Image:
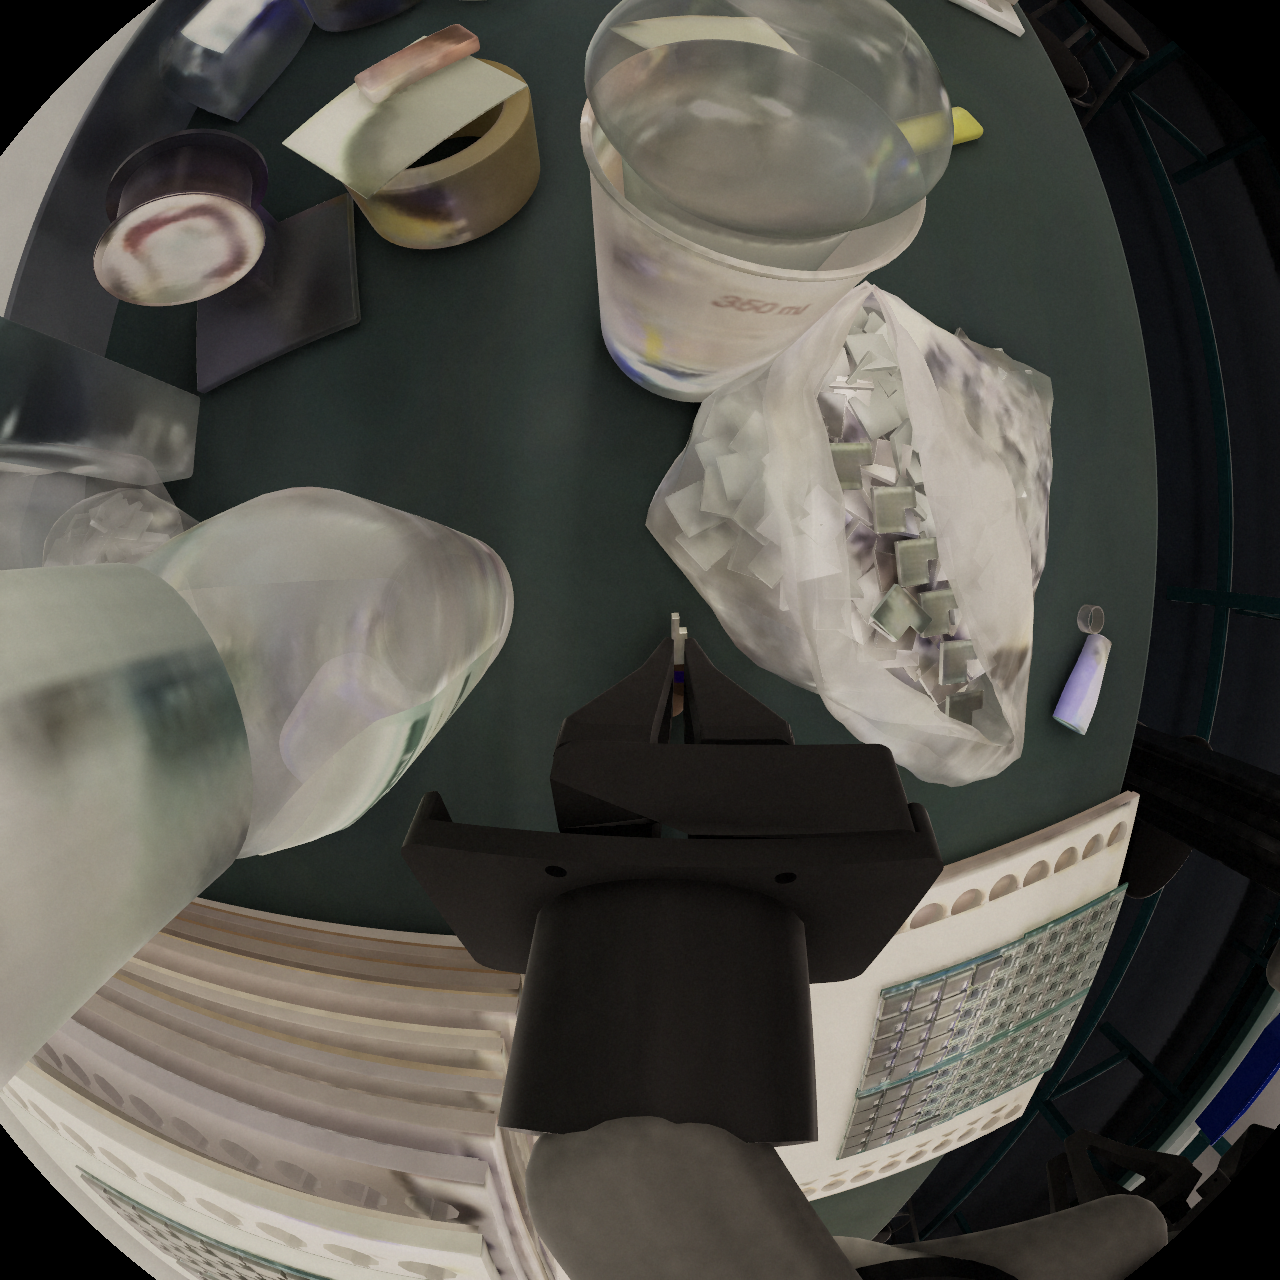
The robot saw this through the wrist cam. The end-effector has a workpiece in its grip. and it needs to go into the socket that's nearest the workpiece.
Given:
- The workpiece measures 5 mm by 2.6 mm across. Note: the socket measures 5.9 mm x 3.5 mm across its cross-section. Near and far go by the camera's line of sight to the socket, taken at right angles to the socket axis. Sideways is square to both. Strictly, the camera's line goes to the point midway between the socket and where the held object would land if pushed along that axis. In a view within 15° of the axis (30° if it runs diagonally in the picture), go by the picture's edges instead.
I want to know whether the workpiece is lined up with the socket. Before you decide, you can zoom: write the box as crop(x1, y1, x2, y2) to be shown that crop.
crop(610, 600, 720, 710)
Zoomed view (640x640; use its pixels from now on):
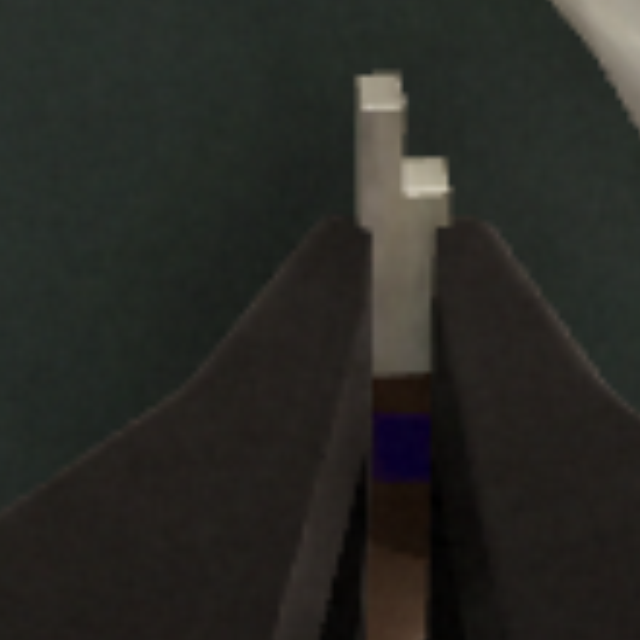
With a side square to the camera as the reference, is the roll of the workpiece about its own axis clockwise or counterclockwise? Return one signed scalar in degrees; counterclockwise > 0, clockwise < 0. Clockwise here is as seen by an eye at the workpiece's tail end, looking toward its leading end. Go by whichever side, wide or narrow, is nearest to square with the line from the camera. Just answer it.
6
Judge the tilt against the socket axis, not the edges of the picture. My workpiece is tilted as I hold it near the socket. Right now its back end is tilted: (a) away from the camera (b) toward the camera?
a
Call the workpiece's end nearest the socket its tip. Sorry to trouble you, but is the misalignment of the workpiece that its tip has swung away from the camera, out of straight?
No
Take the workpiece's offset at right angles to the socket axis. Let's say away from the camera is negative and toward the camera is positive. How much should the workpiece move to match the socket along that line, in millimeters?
+1 mm
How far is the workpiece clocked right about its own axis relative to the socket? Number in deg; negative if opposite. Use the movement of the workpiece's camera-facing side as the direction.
3
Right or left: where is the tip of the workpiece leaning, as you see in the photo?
right
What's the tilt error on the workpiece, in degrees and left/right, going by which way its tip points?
21° right
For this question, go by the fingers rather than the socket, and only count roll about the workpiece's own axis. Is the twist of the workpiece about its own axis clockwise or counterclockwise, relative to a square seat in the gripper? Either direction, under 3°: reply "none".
Counterclockwise
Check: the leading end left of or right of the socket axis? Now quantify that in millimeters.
4 mm left
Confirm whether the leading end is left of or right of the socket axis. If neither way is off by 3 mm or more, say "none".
Left
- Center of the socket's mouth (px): (428, 448)
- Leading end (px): (401, 363)
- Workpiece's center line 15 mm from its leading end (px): (403, 167)
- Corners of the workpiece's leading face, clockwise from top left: (356, 350), (442, 345), (446, 375), (360, 380)
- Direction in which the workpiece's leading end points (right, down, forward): [0.04, 0.75, 0.66]
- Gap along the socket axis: 7 mm
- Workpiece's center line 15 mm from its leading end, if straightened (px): (448, 278)
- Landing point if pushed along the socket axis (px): (381, 399)
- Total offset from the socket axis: 4 mm
